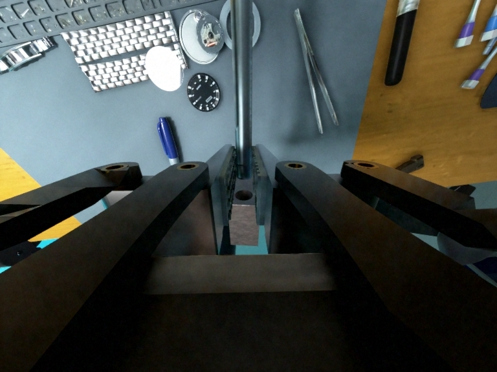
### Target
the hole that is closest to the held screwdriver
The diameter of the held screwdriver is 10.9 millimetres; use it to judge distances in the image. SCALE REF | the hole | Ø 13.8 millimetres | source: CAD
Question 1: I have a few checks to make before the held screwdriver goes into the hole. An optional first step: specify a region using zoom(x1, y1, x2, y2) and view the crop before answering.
zoom(200, 120, 300, 220)
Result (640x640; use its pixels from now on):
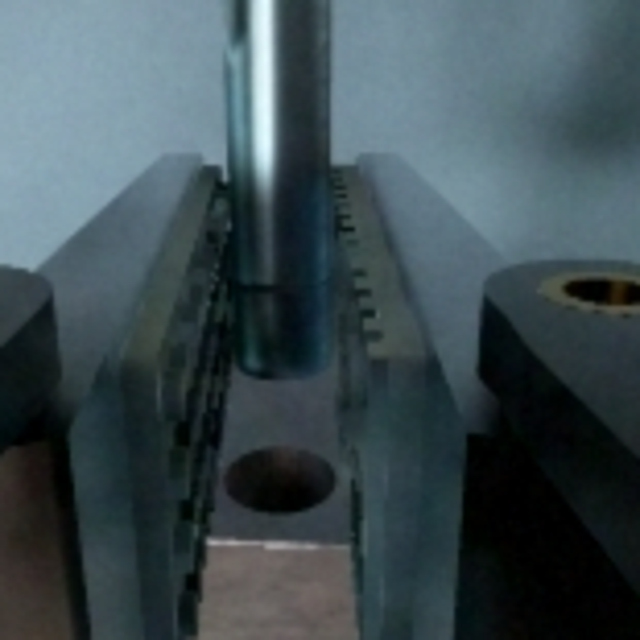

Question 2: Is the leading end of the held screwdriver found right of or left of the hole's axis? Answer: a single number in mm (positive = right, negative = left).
0

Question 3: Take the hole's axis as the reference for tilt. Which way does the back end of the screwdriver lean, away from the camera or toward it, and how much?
Away from the camera, 9 degrees.

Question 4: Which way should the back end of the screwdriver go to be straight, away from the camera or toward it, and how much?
Toward the camera, 9 degrees.

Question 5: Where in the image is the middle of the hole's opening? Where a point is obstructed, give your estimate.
[280, 478]

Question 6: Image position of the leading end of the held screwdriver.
[282, 364]

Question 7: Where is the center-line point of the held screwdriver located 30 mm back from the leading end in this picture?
[278, 87]

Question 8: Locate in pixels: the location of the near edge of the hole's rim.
[280, 514]

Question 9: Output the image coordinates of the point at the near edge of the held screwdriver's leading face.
[282, 382]

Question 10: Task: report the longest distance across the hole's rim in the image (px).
113 px

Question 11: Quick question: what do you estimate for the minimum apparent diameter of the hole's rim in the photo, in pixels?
67 px

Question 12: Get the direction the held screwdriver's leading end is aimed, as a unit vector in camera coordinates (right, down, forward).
[0.00, 0.91, 0.41]

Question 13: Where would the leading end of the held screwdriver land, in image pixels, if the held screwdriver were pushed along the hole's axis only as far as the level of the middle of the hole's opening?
[283, 478]

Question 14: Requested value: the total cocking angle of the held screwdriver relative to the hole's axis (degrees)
9°
